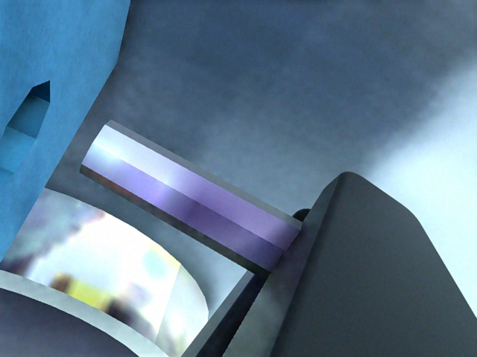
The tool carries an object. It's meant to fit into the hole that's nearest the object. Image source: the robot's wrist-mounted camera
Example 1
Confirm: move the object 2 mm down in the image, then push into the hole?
Not yet. Tilt the object's back end 5° up in the image, pivoting on its leading end. Then make that move, and push it straight in.
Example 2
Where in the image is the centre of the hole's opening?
(23,133)
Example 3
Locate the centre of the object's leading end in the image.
(95,145)
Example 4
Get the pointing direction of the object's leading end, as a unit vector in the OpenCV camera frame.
[-0.85, -0.49, -0.19]
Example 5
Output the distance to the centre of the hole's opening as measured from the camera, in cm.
4.7 cm
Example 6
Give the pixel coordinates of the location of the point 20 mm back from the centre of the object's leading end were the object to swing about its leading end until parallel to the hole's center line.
(274,227)
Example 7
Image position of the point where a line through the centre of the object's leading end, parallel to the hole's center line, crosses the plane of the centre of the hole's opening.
(32,117)
